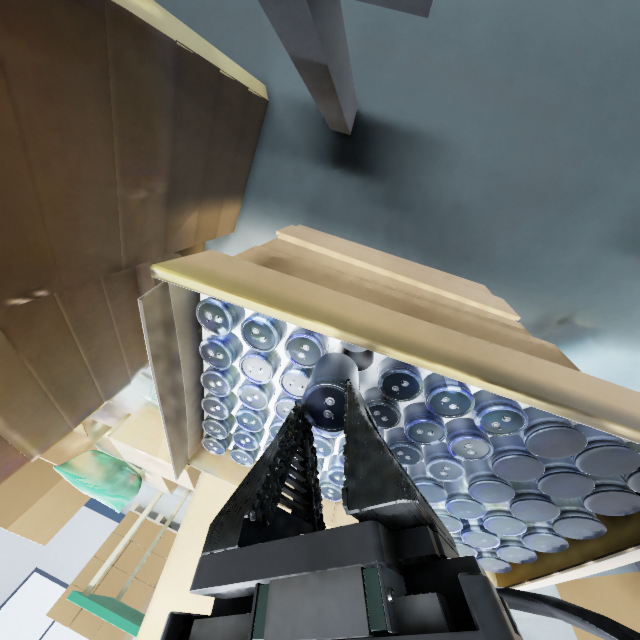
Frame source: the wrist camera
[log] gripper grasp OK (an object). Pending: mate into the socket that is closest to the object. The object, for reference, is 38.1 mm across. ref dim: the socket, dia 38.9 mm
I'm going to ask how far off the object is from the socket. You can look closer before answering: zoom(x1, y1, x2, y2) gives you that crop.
zoom(260, 320, 400, 460)
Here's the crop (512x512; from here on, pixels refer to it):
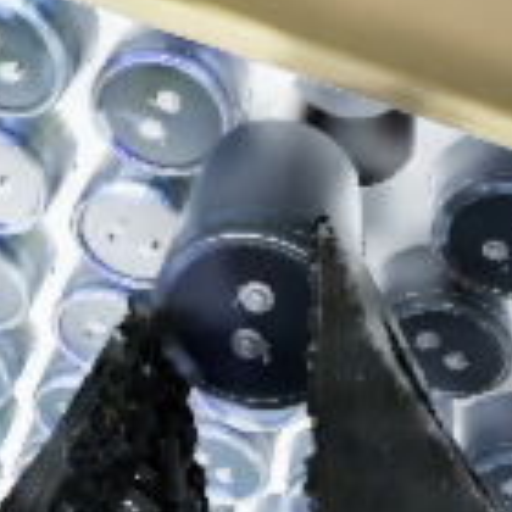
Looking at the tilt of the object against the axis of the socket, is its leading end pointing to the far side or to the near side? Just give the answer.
far side
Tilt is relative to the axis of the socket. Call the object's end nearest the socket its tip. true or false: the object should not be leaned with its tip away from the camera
true
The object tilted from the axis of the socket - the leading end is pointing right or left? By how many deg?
1° left
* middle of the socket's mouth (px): (342, 131)
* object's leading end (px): (278, 190)
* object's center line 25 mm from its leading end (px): (266, 248)
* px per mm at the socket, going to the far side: 3.0
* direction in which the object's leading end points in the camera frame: [0.17, -0.25, 0.95]
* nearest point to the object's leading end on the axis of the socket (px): (333, 200)
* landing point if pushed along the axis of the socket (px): (293, 123)
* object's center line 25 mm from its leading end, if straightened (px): (260, 268)
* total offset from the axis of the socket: 13.1 mm
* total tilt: 13°
